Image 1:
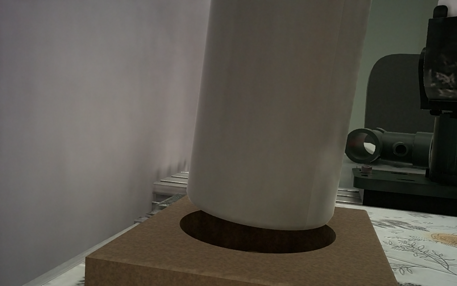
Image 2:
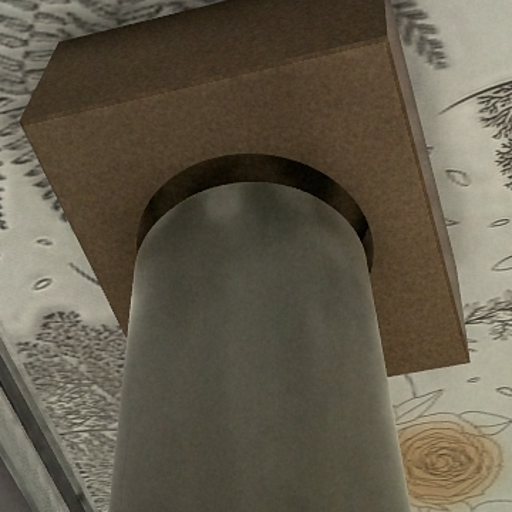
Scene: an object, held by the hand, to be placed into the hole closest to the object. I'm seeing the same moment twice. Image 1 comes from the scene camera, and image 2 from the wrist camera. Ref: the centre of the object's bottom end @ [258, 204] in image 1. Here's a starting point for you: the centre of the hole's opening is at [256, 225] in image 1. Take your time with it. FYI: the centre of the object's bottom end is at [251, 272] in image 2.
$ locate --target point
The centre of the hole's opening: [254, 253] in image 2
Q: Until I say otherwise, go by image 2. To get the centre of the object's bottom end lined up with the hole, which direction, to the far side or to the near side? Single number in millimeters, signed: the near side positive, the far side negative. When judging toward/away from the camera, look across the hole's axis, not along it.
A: -0.5

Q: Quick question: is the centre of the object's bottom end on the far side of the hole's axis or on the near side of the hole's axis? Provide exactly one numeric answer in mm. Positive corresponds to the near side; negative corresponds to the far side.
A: +0.5

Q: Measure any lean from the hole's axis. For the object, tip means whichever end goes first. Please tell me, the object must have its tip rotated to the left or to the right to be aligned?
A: To the right.

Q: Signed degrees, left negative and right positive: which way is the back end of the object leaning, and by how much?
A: +5°
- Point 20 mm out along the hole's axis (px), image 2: [248, 313]
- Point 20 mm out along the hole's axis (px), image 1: [260, 168]
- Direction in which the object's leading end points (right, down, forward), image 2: [-0.06, -0.57, 0.82]
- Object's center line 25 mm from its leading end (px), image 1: [269, 132]
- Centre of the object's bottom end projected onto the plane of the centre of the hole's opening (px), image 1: [256, 225]
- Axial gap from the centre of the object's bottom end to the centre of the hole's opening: 7.5 mm
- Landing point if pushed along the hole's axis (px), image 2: [253, 251]
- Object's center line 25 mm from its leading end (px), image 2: [254, 354]
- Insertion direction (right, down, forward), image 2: [0.03, -0.56, 0.82]

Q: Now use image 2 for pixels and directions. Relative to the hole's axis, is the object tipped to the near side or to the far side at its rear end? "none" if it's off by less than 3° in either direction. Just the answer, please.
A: none

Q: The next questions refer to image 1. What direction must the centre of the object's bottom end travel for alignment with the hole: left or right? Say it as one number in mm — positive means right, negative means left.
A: 0.0

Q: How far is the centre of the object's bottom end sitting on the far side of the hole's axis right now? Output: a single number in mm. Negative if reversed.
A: +0.6
